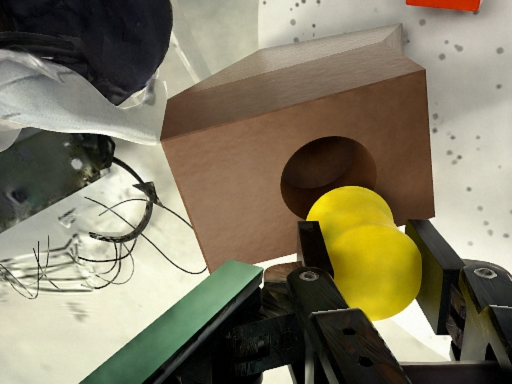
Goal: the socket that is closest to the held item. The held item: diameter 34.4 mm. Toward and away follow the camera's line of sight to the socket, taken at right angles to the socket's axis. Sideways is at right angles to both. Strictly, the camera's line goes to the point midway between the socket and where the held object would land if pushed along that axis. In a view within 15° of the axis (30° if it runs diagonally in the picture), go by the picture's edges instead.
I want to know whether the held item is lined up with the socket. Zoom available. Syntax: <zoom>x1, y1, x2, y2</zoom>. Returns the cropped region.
<zoom>180, 50, 490, 360</zoom>
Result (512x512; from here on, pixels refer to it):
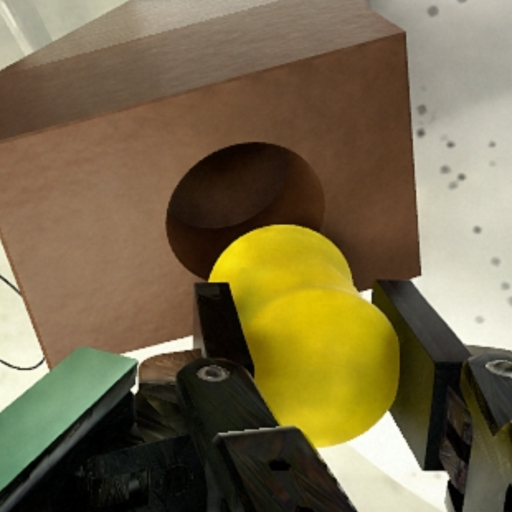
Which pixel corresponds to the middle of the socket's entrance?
[245, 217]
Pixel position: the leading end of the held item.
[279, 293]
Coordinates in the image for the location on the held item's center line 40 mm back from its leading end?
[315, 370]
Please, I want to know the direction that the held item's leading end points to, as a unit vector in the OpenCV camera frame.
[0.01, -0.29, 0.96]
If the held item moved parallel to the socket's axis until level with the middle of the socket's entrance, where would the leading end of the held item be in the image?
[273, 281]
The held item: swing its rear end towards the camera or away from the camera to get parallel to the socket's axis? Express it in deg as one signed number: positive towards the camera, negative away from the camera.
-13.8
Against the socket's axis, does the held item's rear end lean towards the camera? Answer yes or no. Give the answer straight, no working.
Yes
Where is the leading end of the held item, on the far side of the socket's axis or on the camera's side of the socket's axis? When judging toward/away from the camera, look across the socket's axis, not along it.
Far side
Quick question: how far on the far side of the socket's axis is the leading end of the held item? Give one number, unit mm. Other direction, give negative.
19.8
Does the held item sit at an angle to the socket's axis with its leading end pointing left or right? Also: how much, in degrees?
Right, 0.4 degrees
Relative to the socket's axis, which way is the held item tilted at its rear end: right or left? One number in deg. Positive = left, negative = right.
0.4
